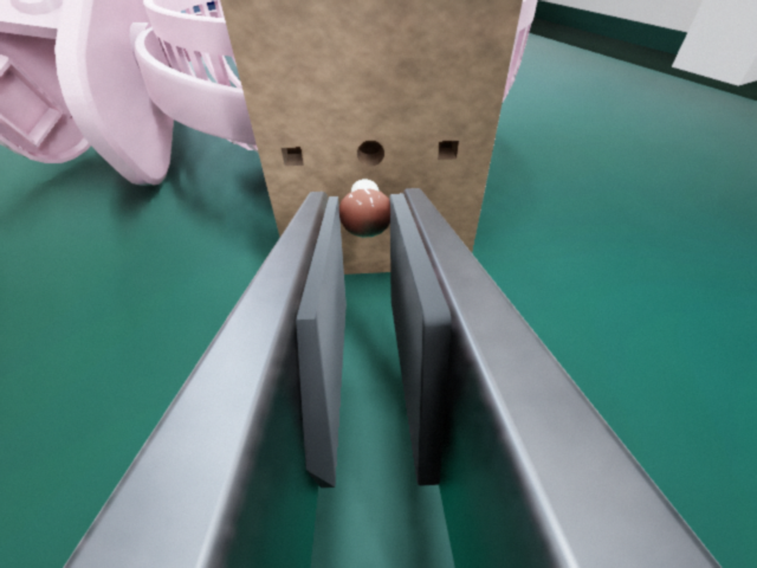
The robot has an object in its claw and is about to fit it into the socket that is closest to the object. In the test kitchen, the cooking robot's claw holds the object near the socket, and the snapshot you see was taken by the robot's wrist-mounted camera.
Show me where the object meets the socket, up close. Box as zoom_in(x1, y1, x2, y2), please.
zoom_in(320, 110, 460, 250)
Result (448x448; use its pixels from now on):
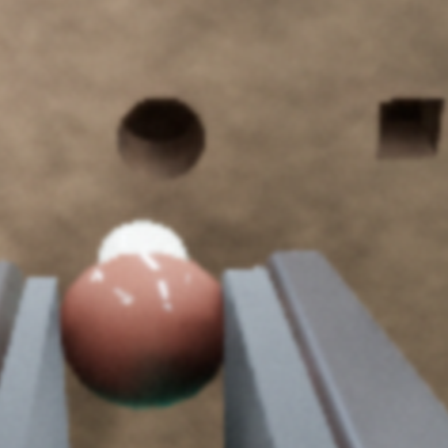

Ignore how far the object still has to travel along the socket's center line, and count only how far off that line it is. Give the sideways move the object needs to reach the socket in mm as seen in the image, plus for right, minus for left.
+2.1 mm

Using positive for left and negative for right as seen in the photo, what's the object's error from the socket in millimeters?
+2.1 mm
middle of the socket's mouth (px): (161, 139)
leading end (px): (142, 262)
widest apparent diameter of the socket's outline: 90 px
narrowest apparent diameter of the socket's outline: 83 px
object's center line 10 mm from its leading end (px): (146, 337)
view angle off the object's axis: 31.0°
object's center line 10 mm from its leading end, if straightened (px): (146, 338)
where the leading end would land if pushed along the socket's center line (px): (137, 141)
